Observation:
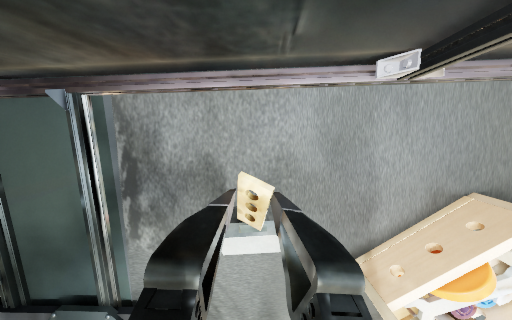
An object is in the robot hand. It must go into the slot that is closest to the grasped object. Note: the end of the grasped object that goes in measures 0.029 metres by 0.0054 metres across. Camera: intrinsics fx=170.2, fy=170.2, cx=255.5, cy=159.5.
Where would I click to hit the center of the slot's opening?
(252, 228)
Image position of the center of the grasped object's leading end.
(249, 222)
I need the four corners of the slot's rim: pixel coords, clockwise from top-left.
(239, 225), (266, 223), (267, 231), (238, 233)
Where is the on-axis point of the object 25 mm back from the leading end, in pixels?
(251, 210)
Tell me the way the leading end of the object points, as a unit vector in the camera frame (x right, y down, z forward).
[-0.10, 0.71, 0.70]
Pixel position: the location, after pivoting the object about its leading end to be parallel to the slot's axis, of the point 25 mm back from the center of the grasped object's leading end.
(246, 209)
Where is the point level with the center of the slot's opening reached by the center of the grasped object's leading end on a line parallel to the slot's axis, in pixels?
(251, 232)
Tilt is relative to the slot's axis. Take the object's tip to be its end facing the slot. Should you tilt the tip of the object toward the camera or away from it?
toward
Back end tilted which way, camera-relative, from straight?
Toward the camera.
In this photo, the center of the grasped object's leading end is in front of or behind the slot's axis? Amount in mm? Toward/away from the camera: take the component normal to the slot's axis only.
5 mm in front
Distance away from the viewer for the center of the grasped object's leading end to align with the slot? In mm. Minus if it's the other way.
5
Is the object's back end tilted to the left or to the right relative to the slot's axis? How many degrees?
10° right
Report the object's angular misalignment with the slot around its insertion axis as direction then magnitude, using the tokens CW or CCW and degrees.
CW 28
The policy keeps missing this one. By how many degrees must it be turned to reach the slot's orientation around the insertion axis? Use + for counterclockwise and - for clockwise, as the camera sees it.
28°
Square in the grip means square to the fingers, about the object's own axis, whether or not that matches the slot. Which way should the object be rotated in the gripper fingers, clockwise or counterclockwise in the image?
Counterclockwise
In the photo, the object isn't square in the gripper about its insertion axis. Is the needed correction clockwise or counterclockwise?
Counterclockwise
